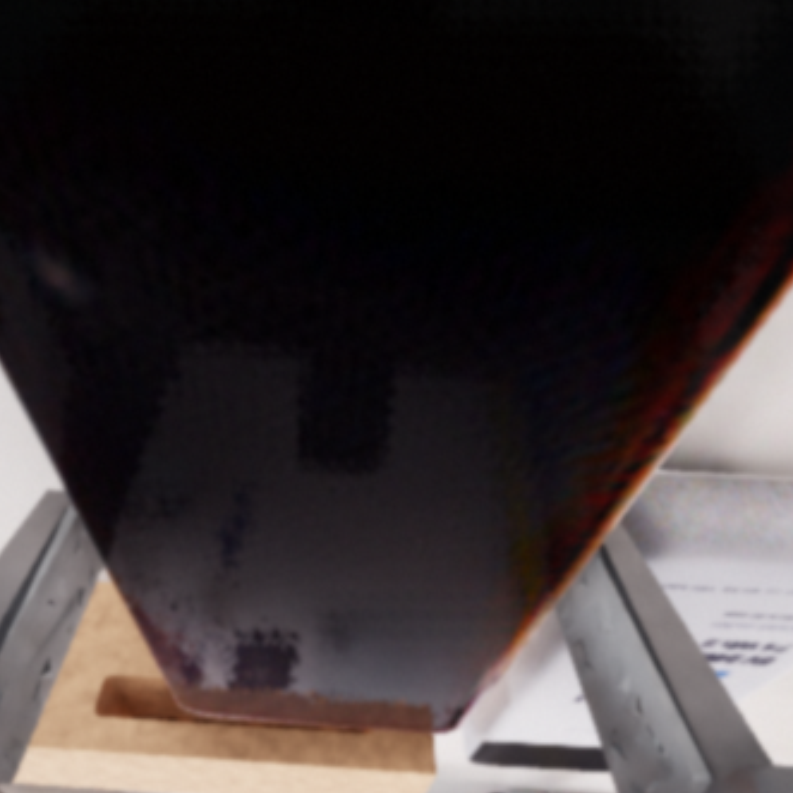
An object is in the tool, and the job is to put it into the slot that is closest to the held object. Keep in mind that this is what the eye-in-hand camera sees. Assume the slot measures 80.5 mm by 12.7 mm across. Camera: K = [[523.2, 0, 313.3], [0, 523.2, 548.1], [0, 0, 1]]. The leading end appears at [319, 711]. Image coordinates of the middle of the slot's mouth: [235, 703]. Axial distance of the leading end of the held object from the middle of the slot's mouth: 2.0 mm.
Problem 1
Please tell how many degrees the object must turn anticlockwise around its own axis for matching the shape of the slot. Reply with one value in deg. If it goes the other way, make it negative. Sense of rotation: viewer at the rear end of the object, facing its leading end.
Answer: 1

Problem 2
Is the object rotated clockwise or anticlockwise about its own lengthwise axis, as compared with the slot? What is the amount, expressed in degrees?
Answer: Clockwise, 1 degree

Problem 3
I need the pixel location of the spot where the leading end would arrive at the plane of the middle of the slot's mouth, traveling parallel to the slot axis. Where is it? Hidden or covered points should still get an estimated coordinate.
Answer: [319, 714]

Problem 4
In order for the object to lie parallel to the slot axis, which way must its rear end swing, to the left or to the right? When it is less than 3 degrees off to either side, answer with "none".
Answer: none

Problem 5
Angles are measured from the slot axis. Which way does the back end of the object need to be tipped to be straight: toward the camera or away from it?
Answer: The back end needs to be tipped away from the camera.

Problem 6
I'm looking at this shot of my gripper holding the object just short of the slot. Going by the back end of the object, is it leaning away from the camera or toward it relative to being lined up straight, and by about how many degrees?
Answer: Toward the camera, 3°

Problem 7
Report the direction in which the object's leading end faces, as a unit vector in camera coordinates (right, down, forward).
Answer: [-0.02, 0.60, 0.80]

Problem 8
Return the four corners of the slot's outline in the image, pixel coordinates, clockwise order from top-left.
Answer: [105, 674], [374, 691], [374, 734], [91, 715]

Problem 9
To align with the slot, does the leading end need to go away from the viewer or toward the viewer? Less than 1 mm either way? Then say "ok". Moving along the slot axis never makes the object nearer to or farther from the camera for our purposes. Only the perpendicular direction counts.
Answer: Away

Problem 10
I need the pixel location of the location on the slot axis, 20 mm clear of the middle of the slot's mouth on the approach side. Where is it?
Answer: [226, 672]
